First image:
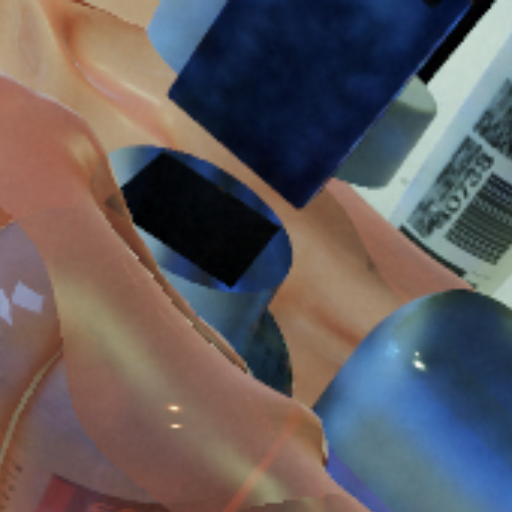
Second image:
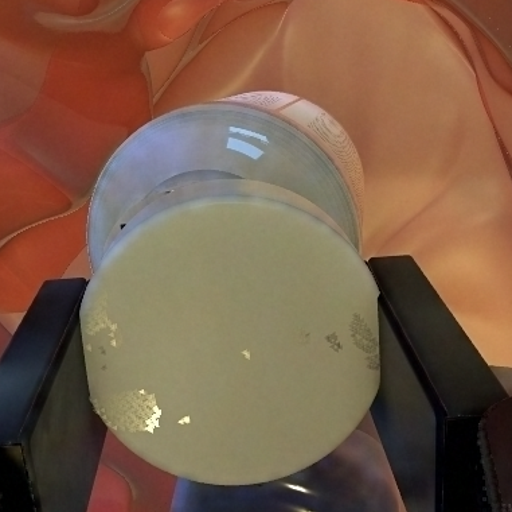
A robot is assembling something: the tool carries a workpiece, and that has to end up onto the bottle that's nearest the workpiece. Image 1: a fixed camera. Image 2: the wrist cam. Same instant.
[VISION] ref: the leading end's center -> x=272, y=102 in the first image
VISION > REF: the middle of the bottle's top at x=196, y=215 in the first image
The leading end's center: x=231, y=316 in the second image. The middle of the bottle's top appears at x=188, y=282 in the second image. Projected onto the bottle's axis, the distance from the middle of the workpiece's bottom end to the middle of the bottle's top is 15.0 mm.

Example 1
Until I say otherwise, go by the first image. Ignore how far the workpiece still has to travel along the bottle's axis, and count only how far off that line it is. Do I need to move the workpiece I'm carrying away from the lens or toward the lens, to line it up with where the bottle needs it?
I need to move it toward the lens.
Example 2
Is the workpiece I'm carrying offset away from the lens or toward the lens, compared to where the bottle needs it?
It's offset away from the lens.
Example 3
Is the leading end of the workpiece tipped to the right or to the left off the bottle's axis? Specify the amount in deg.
Left, 3 degrees
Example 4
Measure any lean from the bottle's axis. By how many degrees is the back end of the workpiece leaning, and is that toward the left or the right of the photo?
3°, toward the right.
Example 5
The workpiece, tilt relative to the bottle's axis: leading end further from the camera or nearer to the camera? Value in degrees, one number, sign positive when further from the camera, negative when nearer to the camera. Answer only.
-12
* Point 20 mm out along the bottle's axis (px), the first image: x=259, y=90
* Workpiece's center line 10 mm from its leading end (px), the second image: x=232, y=345
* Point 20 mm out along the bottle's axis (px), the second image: x=150, y=327
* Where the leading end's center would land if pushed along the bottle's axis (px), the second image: x=249, y=283
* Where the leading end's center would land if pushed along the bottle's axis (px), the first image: x=226, y=191
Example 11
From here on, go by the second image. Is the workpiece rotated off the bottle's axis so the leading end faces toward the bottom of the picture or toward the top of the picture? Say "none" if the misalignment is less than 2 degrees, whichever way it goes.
none
